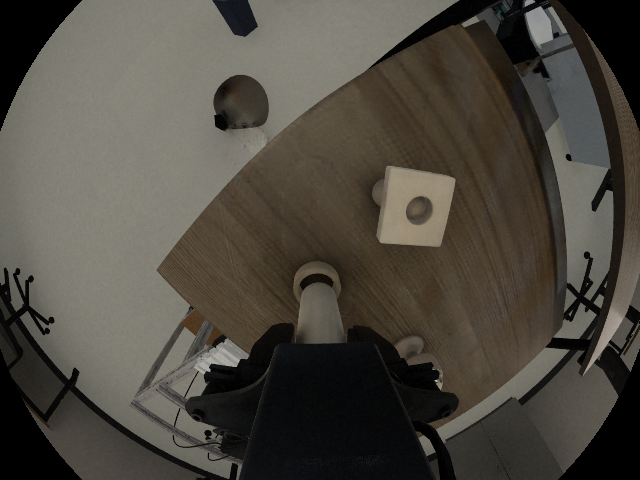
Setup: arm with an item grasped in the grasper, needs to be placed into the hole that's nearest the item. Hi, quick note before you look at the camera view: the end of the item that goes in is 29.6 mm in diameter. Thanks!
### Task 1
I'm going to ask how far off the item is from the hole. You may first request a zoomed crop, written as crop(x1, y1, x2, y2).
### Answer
crop(240, 230, 390, 380)
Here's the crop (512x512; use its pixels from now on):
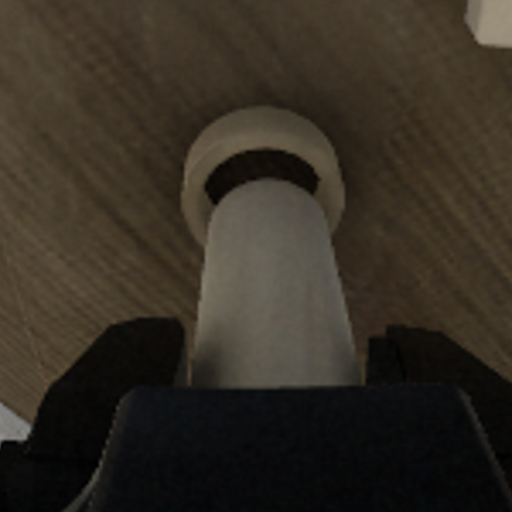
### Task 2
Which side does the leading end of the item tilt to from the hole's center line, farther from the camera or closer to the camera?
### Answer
Farther
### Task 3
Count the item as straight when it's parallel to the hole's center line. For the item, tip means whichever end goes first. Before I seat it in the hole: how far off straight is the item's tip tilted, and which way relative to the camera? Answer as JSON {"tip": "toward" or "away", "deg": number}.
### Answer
{"tip": "away", "deg": 9}
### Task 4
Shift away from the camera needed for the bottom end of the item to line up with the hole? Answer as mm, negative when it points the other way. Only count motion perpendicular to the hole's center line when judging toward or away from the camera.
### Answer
-3
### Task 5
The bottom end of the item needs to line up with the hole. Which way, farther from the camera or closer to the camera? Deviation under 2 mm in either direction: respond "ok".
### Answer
Closer
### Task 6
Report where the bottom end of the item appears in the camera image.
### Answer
[267, 234]
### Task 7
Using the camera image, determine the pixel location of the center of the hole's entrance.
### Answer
[263, 205]
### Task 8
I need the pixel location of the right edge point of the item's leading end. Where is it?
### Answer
[327, 228]
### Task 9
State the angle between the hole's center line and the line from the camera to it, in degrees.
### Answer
32
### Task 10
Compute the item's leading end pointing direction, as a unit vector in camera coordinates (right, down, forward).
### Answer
[-0.05, -0.17, 0.98]
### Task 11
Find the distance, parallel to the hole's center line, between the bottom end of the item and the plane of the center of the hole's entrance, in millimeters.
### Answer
8 mm
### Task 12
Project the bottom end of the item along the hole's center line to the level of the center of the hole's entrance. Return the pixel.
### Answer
[266, 216]
